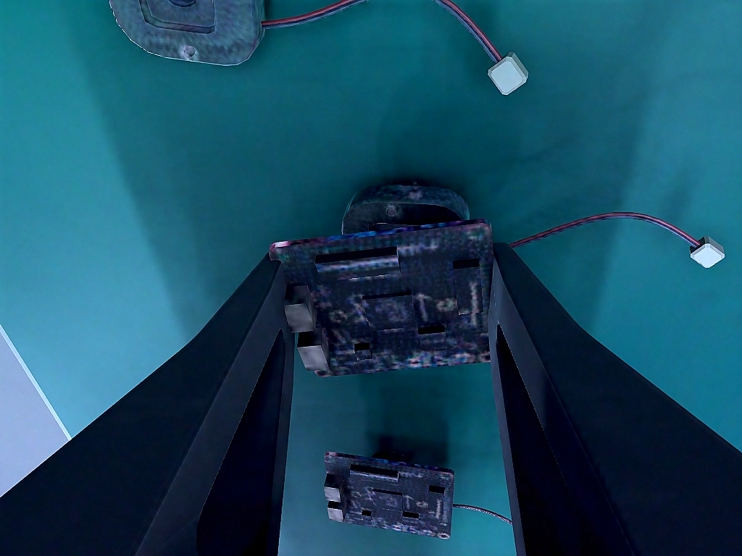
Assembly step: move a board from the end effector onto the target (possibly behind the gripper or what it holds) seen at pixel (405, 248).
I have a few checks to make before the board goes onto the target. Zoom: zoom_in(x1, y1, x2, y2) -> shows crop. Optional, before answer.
zoom_in(210, 80, 530, 400)
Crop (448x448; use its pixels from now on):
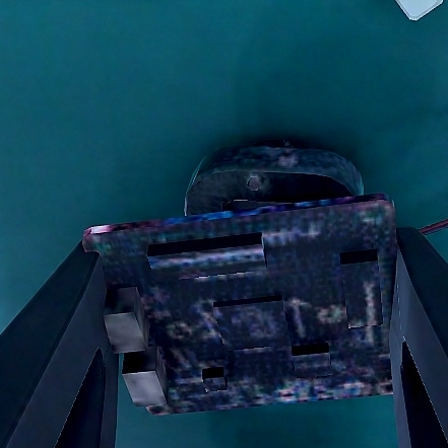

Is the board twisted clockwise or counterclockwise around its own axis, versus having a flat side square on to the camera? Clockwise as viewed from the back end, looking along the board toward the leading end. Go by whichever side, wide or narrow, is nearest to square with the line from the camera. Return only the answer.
counterclockwise

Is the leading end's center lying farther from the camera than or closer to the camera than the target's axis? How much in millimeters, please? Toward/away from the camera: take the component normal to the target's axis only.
0.2 mm farther

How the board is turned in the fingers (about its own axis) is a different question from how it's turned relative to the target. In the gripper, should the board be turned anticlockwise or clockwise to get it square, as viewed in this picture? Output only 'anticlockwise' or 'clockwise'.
clockwise

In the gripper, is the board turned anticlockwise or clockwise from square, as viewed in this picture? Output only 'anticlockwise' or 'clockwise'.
anticlockwise

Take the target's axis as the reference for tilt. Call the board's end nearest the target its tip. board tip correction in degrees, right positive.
10

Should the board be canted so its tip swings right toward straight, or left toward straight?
Right

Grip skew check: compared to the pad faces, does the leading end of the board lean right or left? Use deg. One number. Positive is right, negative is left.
0
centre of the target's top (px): (274, 236)
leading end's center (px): (256, 310)
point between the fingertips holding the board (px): (250, 266)
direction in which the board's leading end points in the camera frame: [0.01, -0.72, 0.69]
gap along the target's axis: 15.2 mm
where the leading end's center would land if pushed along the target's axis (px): (273, 236)
